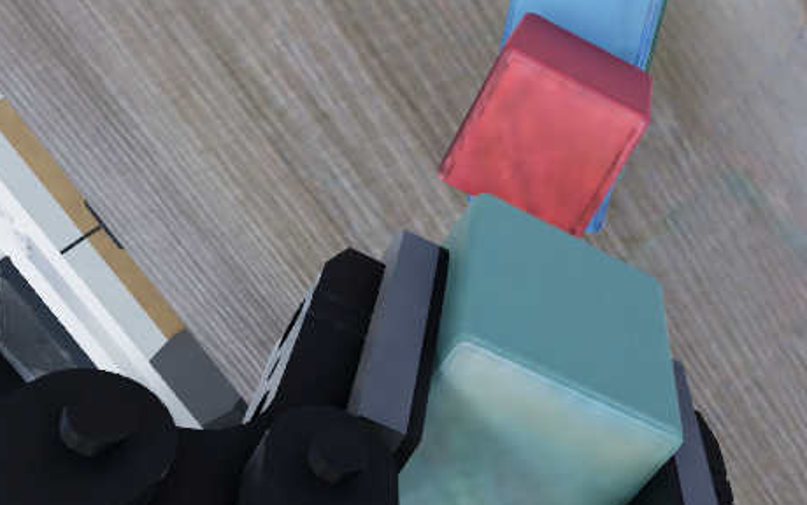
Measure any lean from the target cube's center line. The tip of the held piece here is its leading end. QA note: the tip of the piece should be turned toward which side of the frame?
Right

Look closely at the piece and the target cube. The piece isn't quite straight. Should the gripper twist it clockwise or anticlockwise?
anticlockwise

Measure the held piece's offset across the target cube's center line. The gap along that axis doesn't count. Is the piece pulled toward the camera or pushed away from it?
pushed

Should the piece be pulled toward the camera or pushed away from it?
pulled

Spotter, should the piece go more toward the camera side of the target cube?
Yes

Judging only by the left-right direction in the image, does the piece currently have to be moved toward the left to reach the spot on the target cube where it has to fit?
Yes

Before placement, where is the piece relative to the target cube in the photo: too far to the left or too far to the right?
It's too far to the right.

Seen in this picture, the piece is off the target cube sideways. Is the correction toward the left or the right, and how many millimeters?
Toward the left, 4 mm

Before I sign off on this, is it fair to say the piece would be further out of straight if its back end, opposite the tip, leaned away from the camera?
Yes

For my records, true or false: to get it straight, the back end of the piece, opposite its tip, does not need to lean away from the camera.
True
